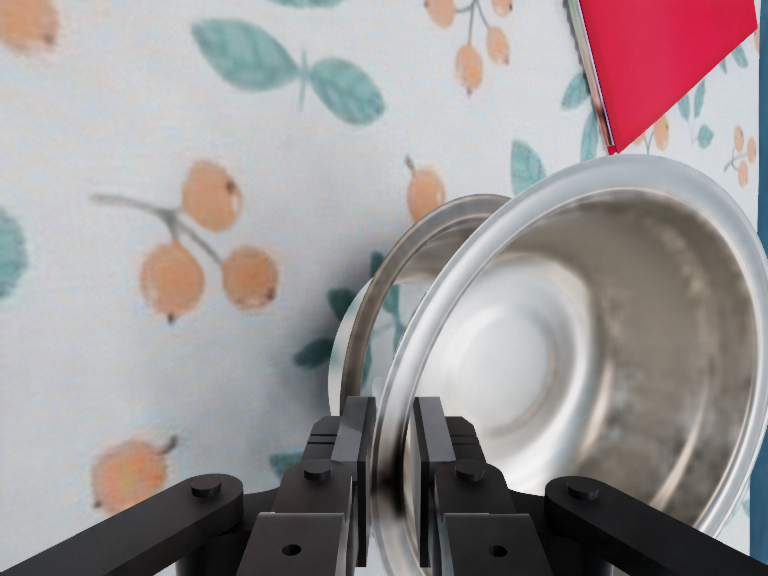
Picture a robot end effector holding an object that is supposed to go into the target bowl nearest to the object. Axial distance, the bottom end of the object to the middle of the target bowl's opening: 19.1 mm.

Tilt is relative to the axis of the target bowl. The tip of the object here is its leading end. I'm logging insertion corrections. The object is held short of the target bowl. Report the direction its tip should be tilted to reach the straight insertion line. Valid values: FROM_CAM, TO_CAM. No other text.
TO_CAM

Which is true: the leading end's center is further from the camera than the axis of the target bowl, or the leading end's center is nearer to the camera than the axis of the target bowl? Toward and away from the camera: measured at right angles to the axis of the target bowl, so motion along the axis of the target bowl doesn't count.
nearer
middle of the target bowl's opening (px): (490, 384)
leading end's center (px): (500, 371)
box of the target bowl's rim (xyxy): [358, 214, 583, 557]
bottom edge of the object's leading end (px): (468, 479)
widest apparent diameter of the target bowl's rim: 346 px
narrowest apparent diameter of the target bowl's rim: 221 px
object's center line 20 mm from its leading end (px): (543, 393)
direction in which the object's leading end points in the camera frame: [-0.45, -0.19, 0.87]
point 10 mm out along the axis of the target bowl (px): (513, 389)
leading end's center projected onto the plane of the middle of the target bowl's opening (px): (455, 363)
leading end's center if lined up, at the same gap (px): (536, 393)
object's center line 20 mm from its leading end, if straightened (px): (556, 380)
